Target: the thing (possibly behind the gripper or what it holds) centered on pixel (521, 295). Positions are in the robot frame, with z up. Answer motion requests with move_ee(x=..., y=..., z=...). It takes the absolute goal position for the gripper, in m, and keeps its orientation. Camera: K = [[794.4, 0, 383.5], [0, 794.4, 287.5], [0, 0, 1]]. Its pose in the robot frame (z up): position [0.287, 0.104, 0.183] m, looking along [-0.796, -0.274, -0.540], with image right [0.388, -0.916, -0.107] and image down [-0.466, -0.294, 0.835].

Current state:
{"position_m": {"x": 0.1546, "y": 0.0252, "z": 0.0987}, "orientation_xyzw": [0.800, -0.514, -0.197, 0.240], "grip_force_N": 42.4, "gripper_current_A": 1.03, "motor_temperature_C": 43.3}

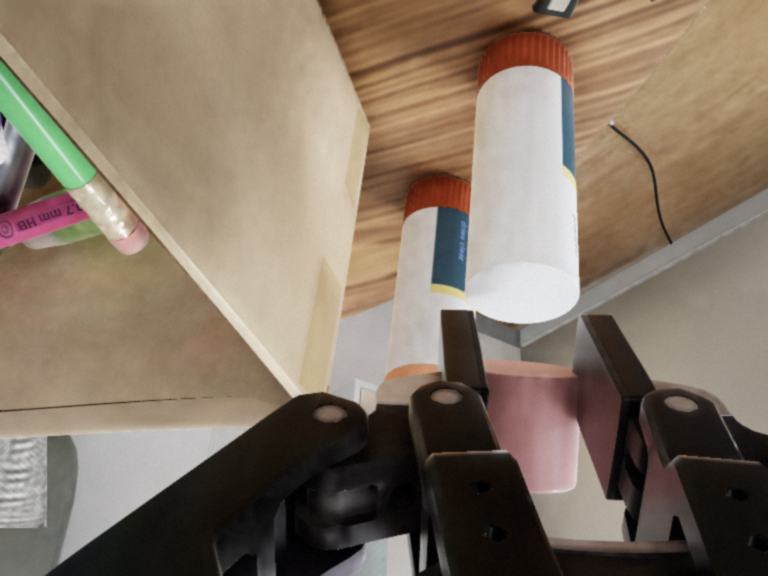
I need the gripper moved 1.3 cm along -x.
move_ee(x=0.1416, y=0.0252, z=0.0987)
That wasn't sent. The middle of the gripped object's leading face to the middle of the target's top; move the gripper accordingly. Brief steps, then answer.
Now at {"x": 0.1546, "y": 0.0252, "z": 0.0987}
Move by {"x": -0.0023, "y": -0.0016, "z": -0.0209}
x: 0.1546 - 0.0023 = 0.1523
y: 0.0252 - 0.0016 = 0.0236
z: 0.0987 - 0.0209 = 0.0778
Answer: move_ee(x=0.1523, y=0.0236, z=0.0778)
